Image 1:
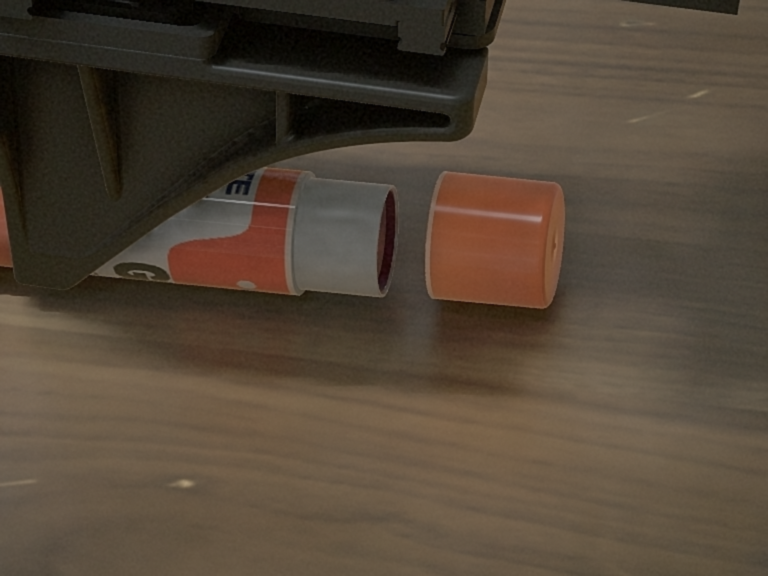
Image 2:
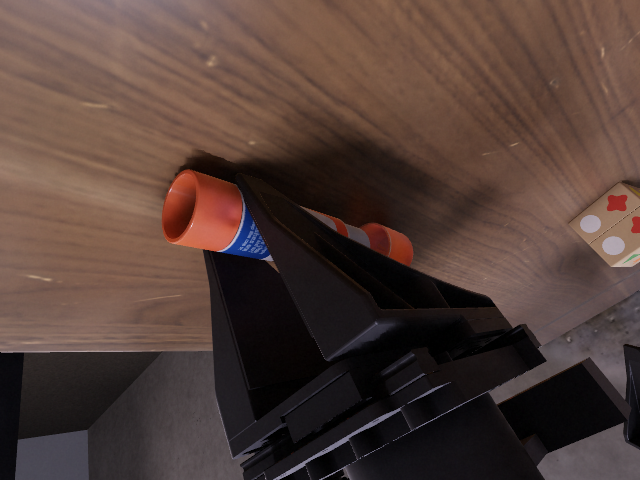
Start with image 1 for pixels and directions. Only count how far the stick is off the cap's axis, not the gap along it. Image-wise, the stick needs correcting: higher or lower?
Higher

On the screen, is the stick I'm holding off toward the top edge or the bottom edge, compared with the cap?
bottom

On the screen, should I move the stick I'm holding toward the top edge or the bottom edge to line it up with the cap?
top

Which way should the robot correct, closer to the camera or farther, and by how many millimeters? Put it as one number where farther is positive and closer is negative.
+4.2 mm
